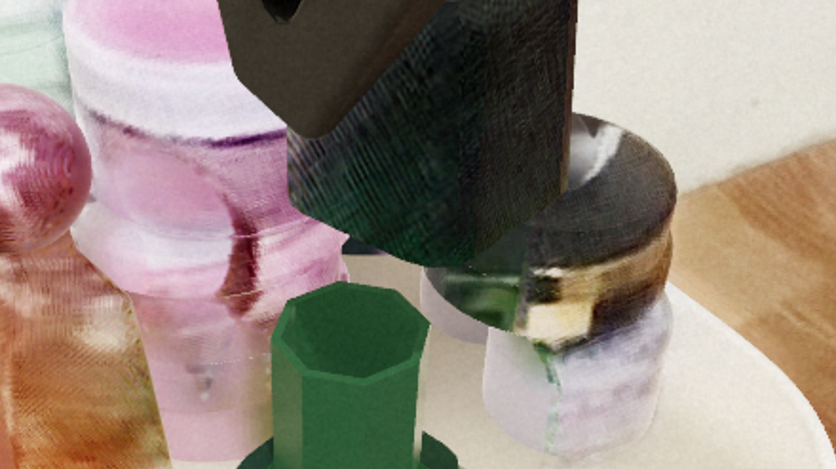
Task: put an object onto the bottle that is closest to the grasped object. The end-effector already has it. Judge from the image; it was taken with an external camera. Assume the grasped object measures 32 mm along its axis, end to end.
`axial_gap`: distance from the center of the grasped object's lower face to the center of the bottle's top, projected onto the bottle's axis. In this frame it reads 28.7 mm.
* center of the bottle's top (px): (351, 330)
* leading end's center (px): (428, 188)
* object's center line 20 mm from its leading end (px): (430, 45)
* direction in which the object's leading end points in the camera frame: [0.00, 0.83, 0.56]
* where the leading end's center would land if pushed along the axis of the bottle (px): (416, 352)
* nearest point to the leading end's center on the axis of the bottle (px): (355, 167)

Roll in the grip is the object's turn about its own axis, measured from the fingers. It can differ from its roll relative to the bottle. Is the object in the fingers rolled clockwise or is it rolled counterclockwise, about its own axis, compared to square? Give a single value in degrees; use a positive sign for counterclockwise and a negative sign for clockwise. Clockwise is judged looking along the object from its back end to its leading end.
3

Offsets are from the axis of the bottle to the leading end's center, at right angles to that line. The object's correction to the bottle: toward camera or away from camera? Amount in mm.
Away from camera, 4 mm.

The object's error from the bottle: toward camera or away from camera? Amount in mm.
Toward camera, 4 mm.

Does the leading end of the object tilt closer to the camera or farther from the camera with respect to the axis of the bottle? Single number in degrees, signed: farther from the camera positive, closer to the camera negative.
-3

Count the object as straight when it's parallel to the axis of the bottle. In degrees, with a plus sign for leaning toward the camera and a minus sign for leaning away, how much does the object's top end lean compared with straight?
-3°
